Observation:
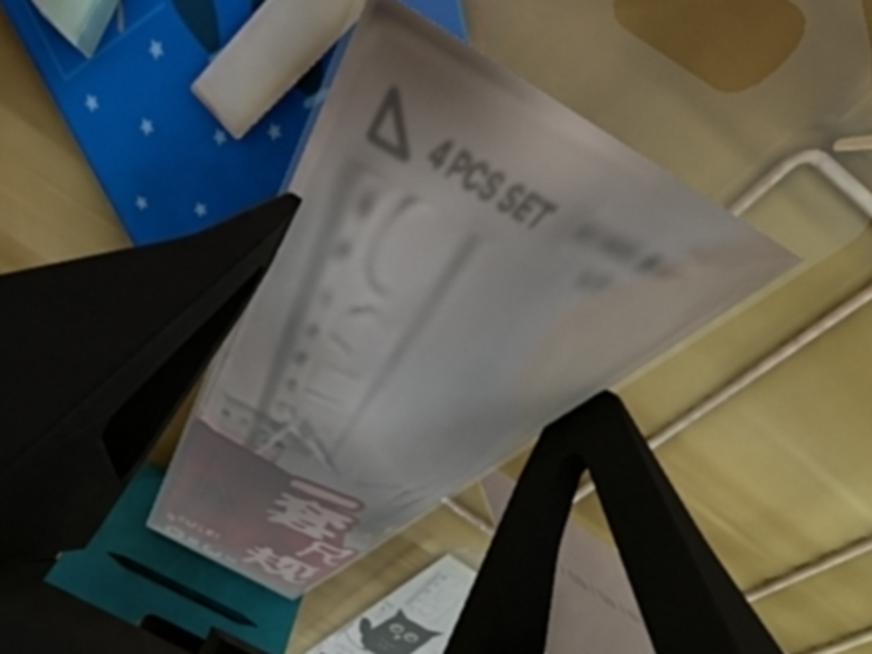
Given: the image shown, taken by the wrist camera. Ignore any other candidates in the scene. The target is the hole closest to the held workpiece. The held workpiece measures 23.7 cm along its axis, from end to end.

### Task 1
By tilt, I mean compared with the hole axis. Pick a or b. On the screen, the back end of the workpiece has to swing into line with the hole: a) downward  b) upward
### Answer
a
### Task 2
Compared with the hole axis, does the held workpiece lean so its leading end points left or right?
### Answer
Left
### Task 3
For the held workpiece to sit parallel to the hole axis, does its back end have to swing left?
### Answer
Yes
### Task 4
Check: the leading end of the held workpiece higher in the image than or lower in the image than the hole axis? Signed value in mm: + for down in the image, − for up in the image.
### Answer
-11.8
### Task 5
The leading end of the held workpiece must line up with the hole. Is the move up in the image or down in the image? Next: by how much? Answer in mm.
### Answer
Down, 11.8 mm
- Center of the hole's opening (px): [182, 590]
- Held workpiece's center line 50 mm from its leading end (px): [251, 527]
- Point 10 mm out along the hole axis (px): [185, 586]
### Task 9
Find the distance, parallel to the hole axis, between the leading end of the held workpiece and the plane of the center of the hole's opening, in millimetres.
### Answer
Hard to tell when looking along the axis: roughly 0 to 24 mm. A look from the side would help.
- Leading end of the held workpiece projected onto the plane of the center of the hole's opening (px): [216, 567]
